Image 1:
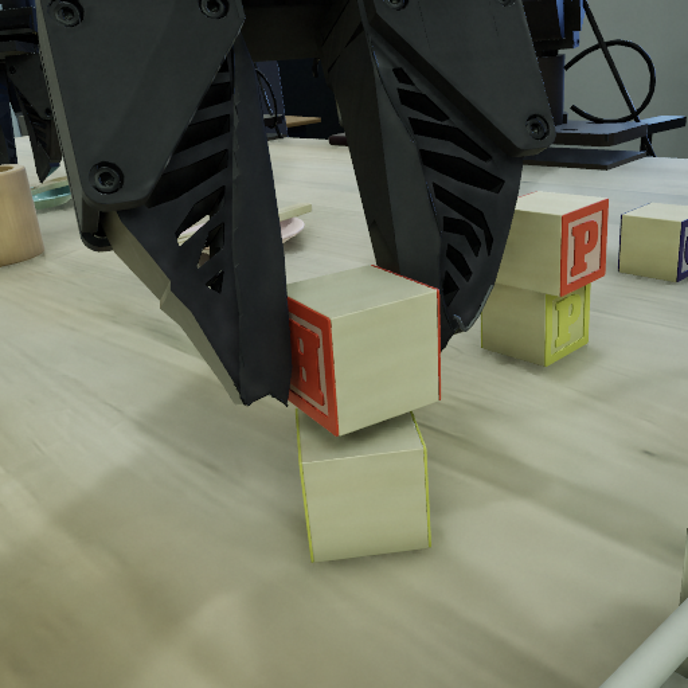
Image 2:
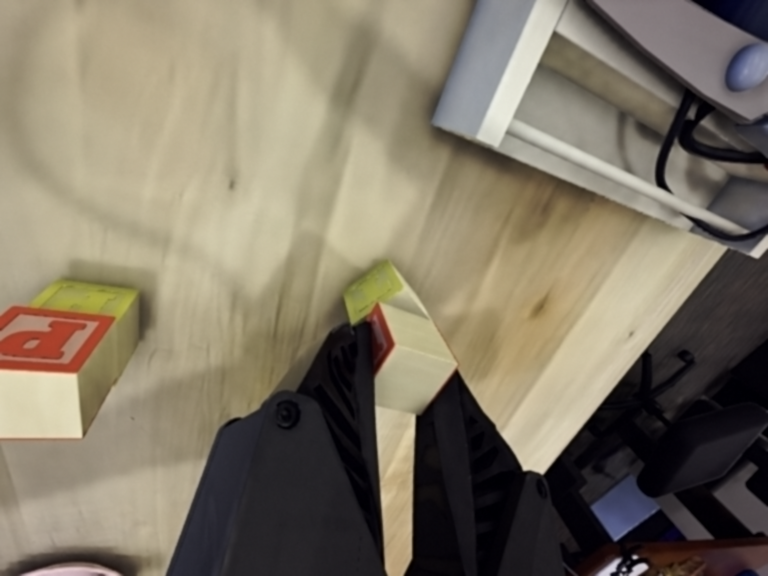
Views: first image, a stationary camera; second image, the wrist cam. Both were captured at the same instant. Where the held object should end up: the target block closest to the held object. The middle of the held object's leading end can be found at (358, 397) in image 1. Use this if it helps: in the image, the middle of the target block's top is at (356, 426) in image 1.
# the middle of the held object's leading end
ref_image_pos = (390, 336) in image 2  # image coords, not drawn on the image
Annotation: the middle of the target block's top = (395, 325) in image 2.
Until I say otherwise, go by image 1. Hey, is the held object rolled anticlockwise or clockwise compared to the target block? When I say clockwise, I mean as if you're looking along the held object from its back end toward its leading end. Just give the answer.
anticlockwise
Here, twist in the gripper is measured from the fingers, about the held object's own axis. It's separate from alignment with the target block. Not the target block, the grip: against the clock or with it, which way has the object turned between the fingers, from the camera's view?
against
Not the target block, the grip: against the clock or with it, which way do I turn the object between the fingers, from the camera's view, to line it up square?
with
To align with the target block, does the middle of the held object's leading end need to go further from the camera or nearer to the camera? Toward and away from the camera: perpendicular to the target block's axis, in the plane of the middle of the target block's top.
nearer
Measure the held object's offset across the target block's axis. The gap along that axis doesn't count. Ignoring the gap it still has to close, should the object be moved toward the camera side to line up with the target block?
Yes
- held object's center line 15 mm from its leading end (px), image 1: (355, 342)
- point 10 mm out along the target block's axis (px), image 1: (353, 390)
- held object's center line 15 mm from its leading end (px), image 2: (399, 359)
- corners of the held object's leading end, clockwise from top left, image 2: (377, 300), (434, 321), (402, 367), (346, 352)
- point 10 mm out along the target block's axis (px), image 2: (401, 339)
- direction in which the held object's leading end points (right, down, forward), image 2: [-0.22, -0.49, 0.84]
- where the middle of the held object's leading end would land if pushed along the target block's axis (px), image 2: (387, 328)
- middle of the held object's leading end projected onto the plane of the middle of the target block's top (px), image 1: (360, 418)
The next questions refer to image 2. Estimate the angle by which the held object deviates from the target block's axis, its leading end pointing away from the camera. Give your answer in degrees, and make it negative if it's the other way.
1
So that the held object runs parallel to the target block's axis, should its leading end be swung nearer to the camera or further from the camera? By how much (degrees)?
nearer, 1°
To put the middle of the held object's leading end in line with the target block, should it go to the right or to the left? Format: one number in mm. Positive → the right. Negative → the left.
3.9
